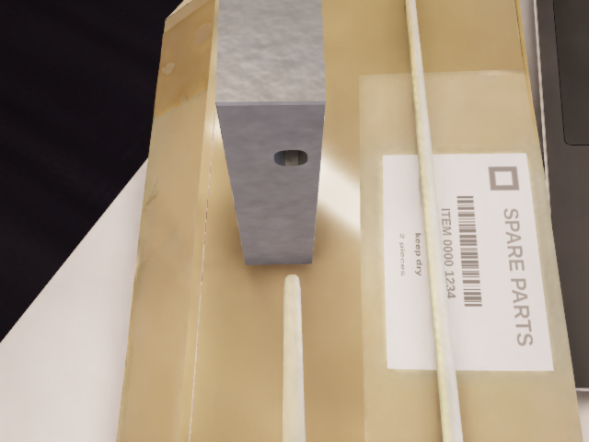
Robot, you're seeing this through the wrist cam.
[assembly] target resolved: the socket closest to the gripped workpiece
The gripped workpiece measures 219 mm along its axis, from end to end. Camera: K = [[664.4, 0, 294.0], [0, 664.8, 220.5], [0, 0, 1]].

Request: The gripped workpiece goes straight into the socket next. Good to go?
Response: Not yet. Tilt the gripped workpiece's rear end 15° farther from the camera, pivoting on its leading end. Shift the gripped workpiece 1.8 mm closer to the camera. Then push it straight in.

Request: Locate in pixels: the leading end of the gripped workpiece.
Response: (292, 277)

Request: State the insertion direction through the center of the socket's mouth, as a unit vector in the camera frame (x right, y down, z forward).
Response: [-0.02, -0.91, 0.41]

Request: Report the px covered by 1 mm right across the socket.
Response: 4.2

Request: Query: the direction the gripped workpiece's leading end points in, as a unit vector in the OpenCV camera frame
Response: [-0.01, -0.78, 0.63]

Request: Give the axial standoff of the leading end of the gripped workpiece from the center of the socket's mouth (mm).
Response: 29.2

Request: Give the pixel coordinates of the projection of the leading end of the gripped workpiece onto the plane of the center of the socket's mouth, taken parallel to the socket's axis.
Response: (290, 161)

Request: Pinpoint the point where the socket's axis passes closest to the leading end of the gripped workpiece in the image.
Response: (292, 274)

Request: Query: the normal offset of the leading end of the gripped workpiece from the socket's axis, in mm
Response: 1.8
